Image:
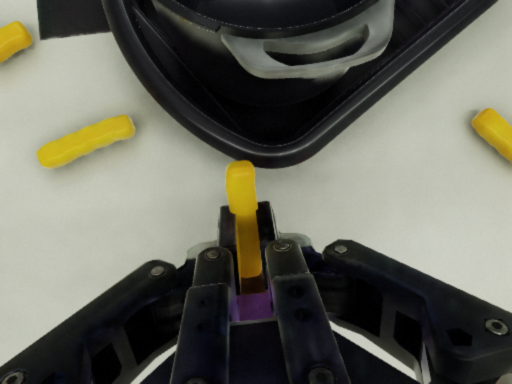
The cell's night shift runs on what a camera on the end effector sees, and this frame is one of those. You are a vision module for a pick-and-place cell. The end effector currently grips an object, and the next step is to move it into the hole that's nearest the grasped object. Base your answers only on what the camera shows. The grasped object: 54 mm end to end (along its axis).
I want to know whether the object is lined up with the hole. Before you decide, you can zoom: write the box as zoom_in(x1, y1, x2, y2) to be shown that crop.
zoom_in(160, 150, 330, 320)
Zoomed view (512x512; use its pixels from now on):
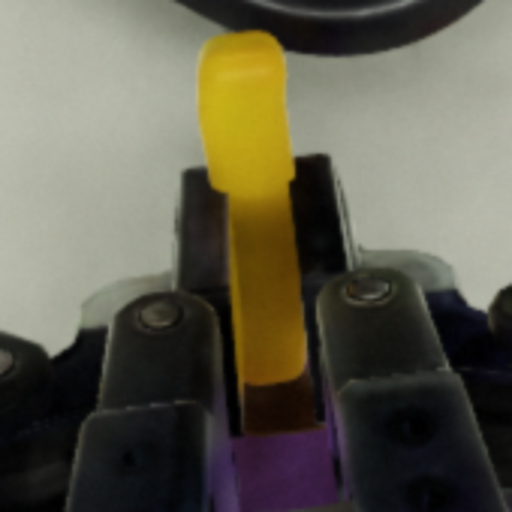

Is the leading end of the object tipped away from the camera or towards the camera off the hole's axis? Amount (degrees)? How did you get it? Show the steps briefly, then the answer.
Leading end at (270, 370)
50 mm back along its center line: (240, 67)
If it were straight, that would be at (242, 67)
The difference has a component of 0.1 px towards the camera
At about 2.72 px/mm, that's 0.1 / 2.72 = 0.0 mm
Its rear end leans asin(0.0 / 50) = 0° that way
Answer: 0 degrees

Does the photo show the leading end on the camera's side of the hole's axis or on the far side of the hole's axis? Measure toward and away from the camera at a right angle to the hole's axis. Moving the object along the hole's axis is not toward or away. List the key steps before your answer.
Leading end at (270, 370), hole at (284, 401)
Gap along the axis ≈ 2.8 mm
Pushed straight in, it lands at (271, 384)
Its miss has a component of 17.5 px away from the camera
Scale that way ≈ 4.04 px/mm
Offset = 17.5 / 4.04 = 4.3 mm
Answer: Far side

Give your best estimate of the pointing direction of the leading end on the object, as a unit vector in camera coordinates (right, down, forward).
[0.07, 0.91, 0.42]

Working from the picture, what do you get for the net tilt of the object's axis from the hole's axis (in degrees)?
0 degrees
